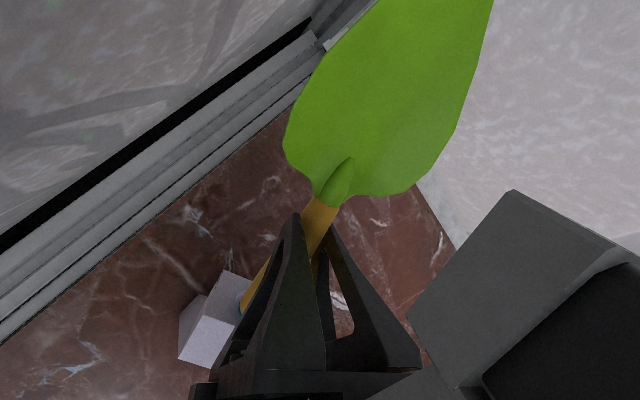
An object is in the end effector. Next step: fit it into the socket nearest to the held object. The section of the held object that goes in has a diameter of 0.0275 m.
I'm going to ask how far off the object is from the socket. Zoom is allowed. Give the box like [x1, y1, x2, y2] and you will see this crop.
[150, 180, 360, 390]
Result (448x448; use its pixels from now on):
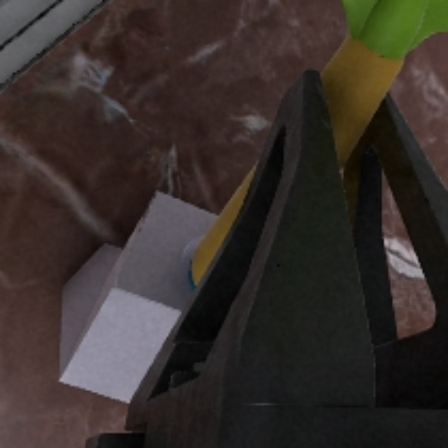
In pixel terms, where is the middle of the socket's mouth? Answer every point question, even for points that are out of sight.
(221, 269)
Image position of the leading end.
(227, 277)
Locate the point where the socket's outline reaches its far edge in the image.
(239, 243)
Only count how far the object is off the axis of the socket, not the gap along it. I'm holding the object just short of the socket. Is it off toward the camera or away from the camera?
It's off toward the camera.
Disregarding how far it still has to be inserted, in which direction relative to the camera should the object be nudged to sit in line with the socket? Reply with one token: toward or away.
away
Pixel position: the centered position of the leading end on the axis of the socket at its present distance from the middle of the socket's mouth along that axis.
(229, 255)
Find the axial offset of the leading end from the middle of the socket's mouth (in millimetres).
7.2 mm
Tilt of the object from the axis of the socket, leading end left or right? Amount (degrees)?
right, 1°
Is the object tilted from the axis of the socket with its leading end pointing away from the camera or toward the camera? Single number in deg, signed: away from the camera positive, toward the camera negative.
7
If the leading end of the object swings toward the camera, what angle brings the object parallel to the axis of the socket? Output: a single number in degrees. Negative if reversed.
7
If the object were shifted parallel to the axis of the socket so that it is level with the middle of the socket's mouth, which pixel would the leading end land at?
(218, 291)
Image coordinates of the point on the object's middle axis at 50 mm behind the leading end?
(289, 183)
